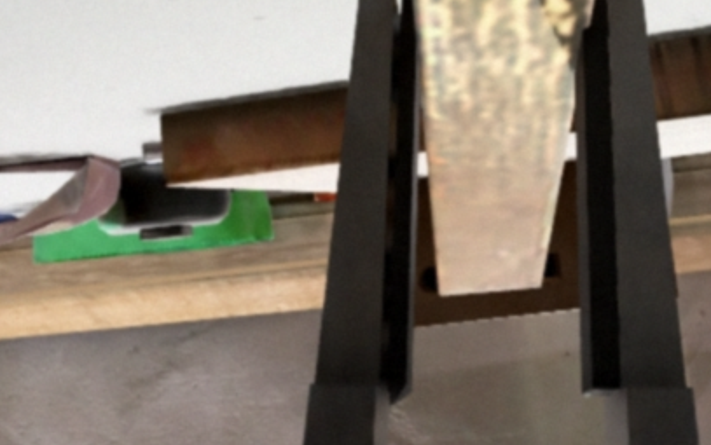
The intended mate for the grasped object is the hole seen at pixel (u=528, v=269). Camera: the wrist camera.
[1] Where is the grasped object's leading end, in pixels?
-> (488,278)

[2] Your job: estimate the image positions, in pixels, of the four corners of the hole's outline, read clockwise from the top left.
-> (495,259), (558,252), (562,279), (498,286)

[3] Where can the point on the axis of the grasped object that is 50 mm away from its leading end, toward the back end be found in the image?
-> (493,185)

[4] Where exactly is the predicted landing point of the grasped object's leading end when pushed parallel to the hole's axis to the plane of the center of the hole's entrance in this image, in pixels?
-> (485,259)

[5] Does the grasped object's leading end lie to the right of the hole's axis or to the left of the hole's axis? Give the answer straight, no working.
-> left

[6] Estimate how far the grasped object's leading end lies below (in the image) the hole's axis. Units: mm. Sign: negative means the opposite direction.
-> -4.0

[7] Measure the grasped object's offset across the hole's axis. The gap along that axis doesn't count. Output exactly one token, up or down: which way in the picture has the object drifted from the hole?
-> up

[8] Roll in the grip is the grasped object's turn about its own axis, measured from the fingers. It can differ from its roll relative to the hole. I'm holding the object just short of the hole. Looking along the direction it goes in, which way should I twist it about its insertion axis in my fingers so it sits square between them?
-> Clockwise

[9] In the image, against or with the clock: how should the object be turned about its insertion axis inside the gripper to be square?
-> with the clock

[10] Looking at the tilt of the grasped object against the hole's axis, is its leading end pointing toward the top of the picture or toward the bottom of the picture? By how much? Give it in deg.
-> down, 19°

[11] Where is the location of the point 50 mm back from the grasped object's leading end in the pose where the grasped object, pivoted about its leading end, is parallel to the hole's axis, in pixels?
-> (490,289)

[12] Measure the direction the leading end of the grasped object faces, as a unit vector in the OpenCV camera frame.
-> [0.00, 0.48, 0.88]

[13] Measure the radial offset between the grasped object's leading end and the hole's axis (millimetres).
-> 17.5 mm
